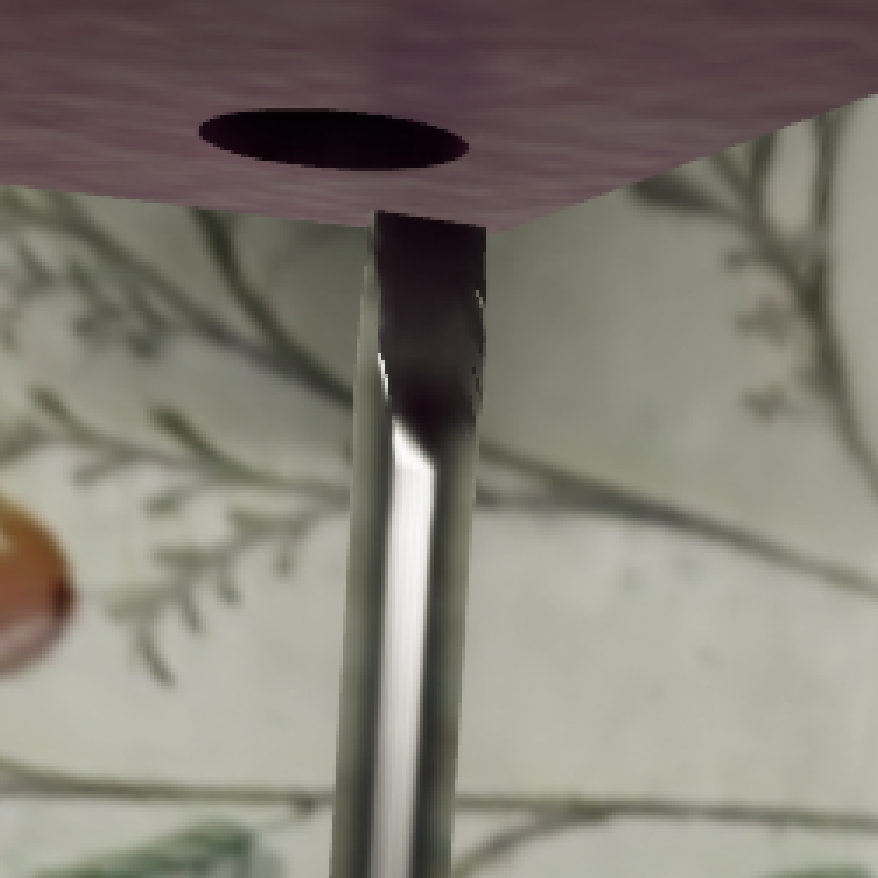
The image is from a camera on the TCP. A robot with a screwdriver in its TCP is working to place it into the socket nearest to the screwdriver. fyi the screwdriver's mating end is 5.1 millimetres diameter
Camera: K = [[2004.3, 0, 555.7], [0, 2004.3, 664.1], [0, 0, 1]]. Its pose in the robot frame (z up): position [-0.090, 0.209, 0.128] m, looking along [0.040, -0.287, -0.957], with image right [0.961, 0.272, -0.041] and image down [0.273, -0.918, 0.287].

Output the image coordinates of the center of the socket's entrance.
x=334, y=141
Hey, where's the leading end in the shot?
x=429, y=219
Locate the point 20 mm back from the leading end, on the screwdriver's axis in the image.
x=399, y=727
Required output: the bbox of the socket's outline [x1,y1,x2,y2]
[198, 108, 468, 170]
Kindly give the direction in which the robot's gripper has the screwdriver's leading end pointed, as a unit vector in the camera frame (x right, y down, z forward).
[0.06, -1.00, -0.02]
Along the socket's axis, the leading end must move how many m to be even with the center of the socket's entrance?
0.0027 m
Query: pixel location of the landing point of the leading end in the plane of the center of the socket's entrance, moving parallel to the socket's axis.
x=431, y=150
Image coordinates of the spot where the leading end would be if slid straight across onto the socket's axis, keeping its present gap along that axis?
x=332, y=212
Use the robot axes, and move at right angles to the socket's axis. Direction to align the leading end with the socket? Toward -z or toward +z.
+z
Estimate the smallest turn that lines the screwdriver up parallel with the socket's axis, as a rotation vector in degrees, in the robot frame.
[1, 1, 1]
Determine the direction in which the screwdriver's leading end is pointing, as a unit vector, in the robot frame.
[-0.22, 0.94, -0.27]
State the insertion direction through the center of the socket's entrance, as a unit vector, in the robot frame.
[-0.24, 0.94, -0.26]
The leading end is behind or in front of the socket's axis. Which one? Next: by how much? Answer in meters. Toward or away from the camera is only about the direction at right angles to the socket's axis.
Behind, 0.0005 m
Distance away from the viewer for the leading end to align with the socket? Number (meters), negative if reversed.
-0.0005
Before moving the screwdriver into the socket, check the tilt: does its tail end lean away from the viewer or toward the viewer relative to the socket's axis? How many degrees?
Toward, 1 degree
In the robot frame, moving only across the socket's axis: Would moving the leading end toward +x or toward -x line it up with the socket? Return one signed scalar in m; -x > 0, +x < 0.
+0.0036
